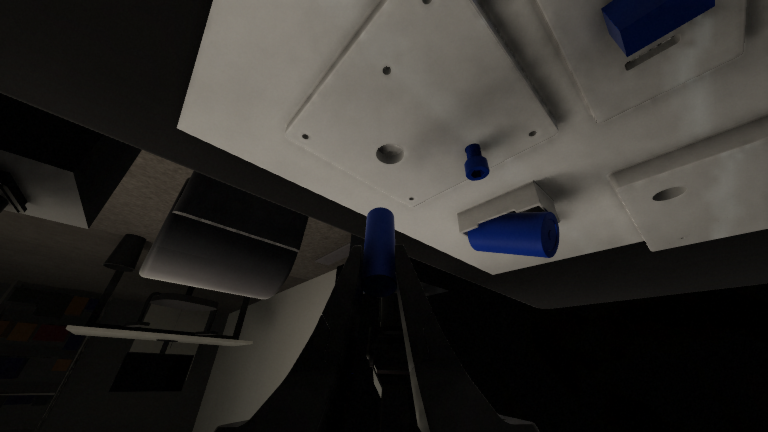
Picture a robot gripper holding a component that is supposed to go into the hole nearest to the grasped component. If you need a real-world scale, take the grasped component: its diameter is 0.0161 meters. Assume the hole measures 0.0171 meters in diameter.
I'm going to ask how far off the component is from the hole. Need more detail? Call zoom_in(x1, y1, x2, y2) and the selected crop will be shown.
zoom_in(210, 100, 480, 370)
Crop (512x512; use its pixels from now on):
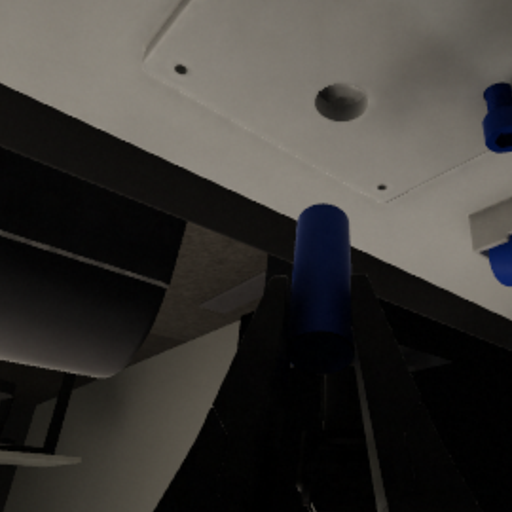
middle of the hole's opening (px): (341, 103)
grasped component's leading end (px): (323, 223)
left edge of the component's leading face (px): (297, 222)
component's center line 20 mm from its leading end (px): (322, 268)
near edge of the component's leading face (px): (323, 202)
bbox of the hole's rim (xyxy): [315, 84, 368, 121]
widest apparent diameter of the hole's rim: 53 px
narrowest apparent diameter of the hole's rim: 37 px
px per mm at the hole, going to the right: 3.1
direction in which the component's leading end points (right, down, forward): [0.00, -0.62, 0.79]
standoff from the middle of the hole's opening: 38.2 mm
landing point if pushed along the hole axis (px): (327, 128)
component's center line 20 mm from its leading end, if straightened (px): (320, 283)
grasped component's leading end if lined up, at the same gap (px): (339, 202)
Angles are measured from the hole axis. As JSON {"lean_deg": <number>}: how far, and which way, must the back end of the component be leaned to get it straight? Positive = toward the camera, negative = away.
{"lean_deg": -22}
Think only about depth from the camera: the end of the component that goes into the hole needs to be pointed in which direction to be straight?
Toward the camera
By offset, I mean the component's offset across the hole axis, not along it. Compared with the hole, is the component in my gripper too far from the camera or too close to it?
It's too far from the camera.
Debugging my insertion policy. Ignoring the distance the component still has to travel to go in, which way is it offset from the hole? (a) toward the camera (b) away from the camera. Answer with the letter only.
b
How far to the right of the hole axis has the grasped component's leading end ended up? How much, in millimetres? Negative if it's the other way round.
-4.5
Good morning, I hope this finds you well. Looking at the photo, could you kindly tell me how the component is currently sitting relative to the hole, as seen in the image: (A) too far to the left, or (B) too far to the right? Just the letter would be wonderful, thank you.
A
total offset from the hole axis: 13.3 mm
